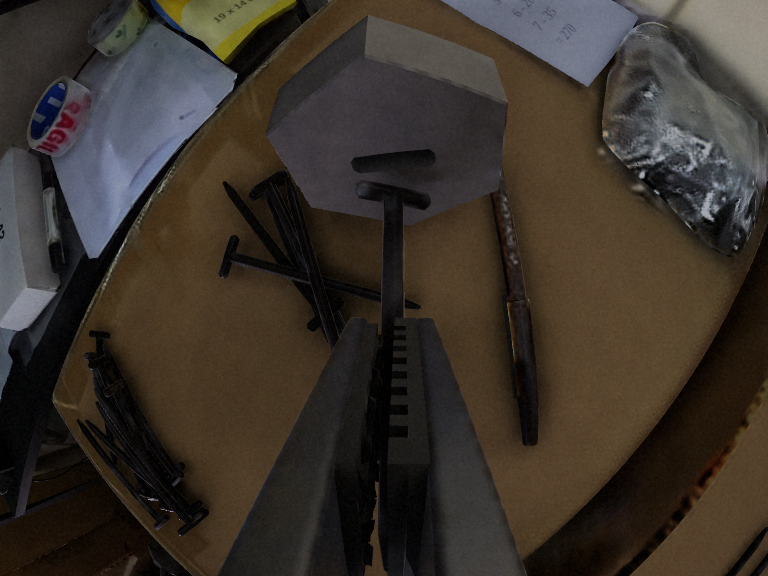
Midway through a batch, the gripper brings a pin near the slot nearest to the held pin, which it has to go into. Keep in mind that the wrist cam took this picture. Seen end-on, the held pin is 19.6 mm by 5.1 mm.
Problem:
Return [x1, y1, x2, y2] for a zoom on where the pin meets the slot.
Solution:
[220, 0, 540, 320]
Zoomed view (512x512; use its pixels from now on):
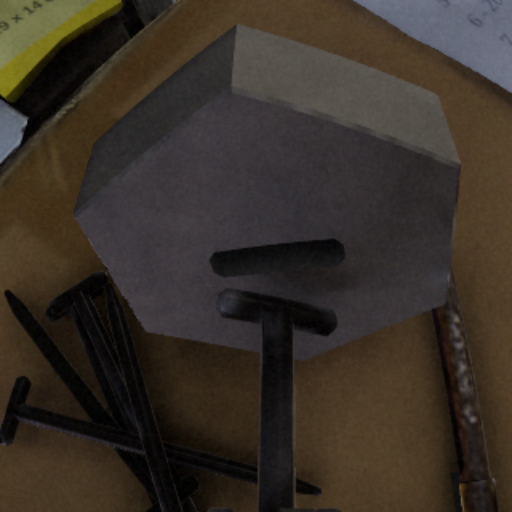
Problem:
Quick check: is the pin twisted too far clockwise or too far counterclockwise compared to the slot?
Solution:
clockwise
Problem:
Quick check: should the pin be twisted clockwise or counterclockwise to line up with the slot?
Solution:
counterclockwise
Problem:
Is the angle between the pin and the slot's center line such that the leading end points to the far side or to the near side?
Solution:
Near side
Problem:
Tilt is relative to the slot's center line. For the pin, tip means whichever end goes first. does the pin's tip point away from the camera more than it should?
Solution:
no
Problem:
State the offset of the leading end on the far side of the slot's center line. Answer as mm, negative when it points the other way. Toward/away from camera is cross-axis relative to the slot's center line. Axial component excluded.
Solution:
5
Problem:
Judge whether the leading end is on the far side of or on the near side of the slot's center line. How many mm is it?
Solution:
5 mm to the far side
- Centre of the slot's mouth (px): (276, 258)
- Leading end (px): (277, 300)
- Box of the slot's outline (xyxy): [208, 239, 345, 276]
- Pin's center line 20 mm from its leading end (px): (277, 414)
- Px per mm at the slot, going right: 6.4
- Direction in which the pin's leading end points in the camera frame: [0.02, -0.94, 0.35]
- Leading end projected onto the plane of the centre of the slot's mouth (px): (277, 277)
